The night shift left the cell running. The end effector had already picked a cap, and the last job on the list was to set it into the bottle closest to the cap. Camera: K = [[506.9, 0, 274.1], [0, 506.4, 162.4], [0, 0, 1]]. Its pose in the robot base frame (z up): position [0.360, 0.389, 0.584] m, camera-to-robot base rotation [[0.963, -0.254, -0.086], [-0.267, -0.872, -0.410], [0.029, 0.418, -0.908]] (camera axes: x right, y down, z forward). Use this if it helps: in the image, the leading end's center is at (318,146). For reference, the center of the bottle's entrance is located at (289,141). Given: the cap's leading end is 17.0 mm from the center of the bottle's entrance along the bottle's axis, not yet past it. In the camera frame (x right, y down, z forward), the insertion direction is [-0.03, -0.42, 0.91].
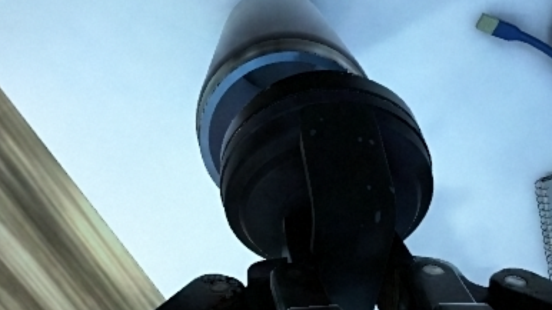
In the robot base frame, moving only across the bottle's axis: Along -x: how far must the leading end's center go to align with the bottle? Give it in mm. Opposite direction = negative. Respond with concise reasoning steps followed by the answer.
Move right ≈ -11.2 mm, along [1.00, -0.06, 0.00]
Move farther from the camera ≈ 2.3 mm, along [-0.06, -1.00, 0.00]
x: -11.2 × 1.0 + 2.3 × -0.06 = -11.3 mm
Answer: 11.3

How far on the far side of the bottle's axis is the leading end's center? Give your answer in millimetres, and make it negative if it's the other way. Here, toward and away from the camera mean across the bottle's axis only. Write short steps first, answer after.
Leading end at (318,146), bottle at (289,141)
Gap along the axis ≈ 17.0 mm
Pushed straight in, it lands at (313,130)
Its miss has a component of 5.0 px closer to the camera
Scale that way ≈ 2.15 px/mm
Offset = 5.0 / 2.15 = 2.3 mm
Answer: -2.3

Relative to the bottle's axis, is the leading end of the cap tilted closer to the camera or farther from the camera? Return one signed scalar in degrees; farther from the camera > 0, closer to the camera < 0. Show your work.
If it were straight, the cap would be seen about 24° from end-on
It's seen about 40° from end-on
Its back end leans 40 - 24 = 16° farther from the camera, so its leading end points closer to the camera
Answer: -16

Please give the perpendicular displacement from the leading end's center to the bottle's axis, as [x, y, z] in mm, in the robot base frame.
[-11.3, -1.7, 0.0]

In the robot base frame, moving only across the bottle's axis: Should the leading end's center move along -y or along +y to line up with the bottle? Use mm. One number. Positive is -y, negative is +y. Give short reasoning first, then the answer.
Move right ≈ -11.2 mm, along [1.00, -0.06, 0.00]
Move farther from the camera ≈ 2.3 mm, along [-0.06, -1.00, 0.00]
y: -11.2 × -0.06 + 2.3 × -1.0 = -1.6 mm
Answer: 1.6

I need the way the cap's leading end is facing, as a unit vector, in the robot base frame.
[0.05, 0.27, -0.96]
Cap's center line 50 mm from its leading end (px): (335,242)
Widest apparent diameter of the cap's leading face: 175 px
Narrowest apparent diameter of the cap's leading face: 135 px
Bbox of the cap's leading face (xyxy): [231, 70, 405, 206]
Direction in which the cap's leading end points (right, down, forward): [-0.05, -0.65, 0.76]
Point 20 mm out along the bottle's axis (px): (292,160)
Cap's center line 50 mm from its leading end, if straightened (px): (335,208)
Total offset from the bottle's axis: 11.4 mm
